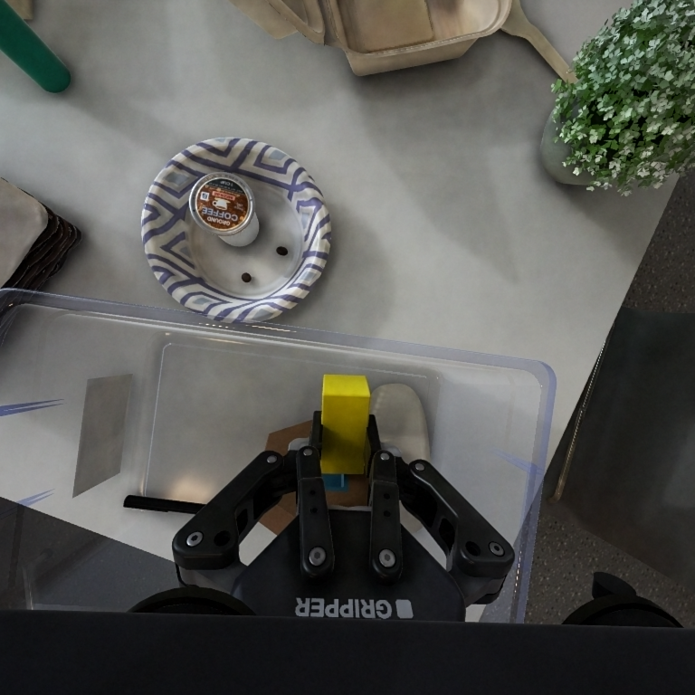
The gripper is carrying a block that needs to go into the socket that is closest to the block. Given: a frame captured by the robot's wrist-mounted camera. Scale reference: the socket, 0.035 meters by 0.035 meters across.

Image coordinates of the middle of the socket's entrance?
[319, 463]

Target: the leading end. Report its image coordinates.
[340, 459]

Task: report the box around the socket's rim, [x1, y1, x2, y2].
[292, 442, 343, 487]

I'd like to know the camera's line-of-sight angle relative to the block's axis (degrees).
50.2

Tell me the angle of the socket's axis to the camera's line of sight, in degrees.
36.4

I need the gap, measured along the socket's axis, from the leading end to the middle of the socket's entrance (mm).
7.7

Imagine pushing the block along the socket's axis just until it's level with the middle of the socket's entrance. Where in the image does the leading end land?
[339, 466]

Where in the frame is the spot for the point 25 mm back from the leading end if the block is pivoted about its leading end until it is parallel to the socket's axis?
[345, 436]

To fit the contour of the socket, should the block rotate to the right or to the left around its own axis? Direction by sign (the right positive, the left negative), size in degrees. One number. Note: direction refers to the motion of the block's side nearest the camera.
-0.3

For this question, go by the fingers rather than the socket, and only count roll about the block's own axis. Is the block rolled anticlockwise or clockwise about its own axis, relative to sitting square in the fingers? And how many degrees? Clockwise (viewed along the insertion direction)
0.5° anticlockwise

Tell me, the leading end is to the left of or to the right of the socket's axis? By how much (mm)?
14.5 mm right

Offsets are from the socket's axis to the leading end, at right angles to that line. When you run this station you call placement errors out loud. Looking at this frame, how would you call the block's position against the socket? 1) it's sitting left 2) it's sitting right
2

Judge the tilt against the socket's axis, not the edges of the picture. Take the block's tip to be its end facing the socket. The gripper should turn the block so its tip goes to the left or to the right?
So the tip goes to the left.

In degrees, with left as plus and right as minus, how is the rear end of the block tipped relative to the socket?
+5.9°

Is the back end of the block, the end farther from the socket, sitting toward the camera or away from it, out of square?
Away from it

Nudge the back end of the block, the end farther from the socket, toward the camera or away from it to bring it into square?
Toward the camera
